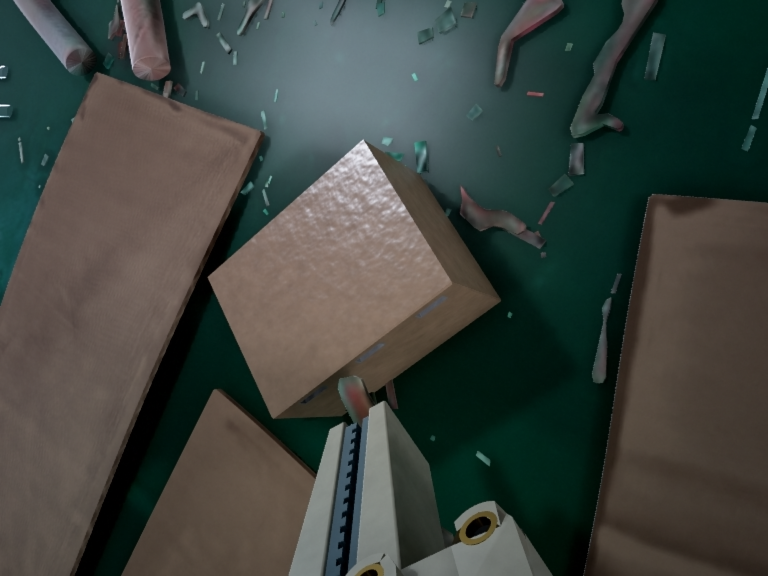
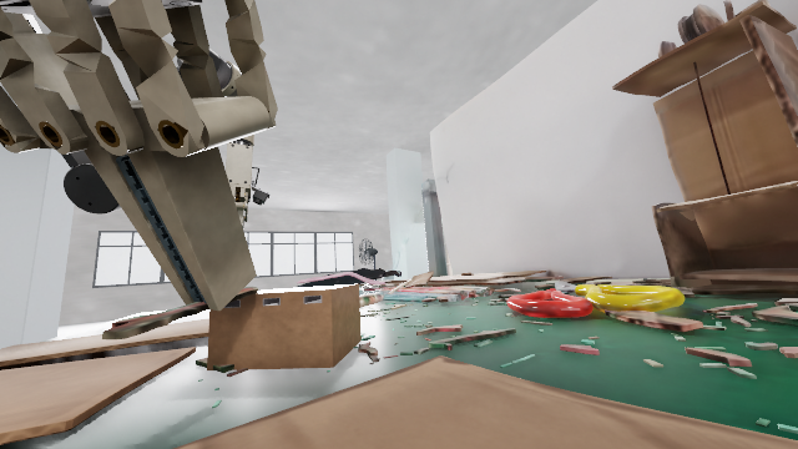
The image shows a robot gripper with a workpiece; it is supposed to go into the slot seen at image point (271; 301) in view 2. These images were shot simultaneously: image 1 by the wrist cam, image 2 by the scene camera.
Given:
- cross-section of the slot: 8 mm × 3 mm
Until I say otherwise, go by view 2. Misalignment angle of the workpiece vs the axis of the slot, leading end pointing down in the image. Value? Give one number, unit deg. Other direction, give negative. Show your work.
Leading end at (255, 288)
50 mm back along its center line: (137, 325)
If it were straight, that would be at (144, 301)
The difference has a component of 23.4 px down in the image
At about 3.57 px/mm, that's 23.4 / 3.57 = 6.6 mm
Its tail end leans asin(6.6 / 50) = 8° that way, so its leading end points up in the image
Answer: -8
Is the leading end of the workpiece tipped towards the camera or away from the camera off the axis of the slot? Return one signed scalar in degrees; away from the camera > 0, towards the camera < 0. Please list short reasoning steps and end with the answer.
Leading end at (255, 288)
50 mm back along its center line: (137, 325)
If it were straight, that would be at (144, 301)
The difference has a component of 8.4 px away from the camera
At about 3.1 px/mm, that's 8.4 / 3.1 = 2.7 mm
Its tail end leans asin(2.7 / 50) = 3° that way, so its leading end points towards the camera
Answer: -3
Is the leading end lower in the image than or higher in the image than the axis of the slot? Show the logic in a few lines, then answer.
Leading end at (255, 288), slot at (271, 301)
Gap along the axis ≈ 3.3 mm
Pushed straight in, it lands at (259, 288)
Its miss has a component of 15.2 px up in the image
Scale that way ≈ 2.16 px/mm
Offset = 15.2 / 2.16 = 7.0 mm
Answer: higher
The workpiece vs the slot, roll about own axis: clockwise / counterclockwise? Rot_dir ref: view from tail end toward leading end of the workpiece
clockwise
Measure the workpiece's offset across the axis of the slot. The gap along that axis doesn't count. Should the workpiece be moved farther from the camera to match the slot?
No
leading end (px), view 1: (344, 376)
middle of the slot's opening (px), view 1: (370, 352)
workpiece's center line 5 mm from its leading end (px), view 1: (354, 393)
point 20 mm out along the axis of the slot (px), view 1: (407, 421)
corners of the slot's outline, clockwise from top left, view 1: (355, 361), (378, 343), (384, 344), (361, 361)
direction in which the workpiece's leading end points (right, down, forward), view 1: [-0.49, -0.84, 0.25]
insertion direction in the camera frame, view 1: [-0.46, -0.80, 0.38]
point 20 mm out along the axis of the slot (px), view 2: (242, 307)
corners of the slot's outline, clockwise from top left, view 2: (263, 298), (279, 298), (279, 304), (263, 305)
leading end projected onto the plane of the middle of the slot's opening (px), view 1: (338, 365)
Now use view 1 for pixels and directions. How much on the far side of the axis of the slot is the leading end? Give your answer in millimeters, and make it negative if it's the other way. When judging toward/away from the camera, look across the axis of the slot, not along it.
-3.2
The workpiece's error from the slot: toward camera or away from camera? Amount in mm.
Toward camera, 3.2 mm.
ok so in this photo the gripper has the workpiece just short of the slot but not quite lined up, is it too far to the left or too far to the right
too far to the left
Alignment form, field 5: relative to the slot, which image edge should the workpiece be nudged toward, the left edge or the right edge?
Right edge
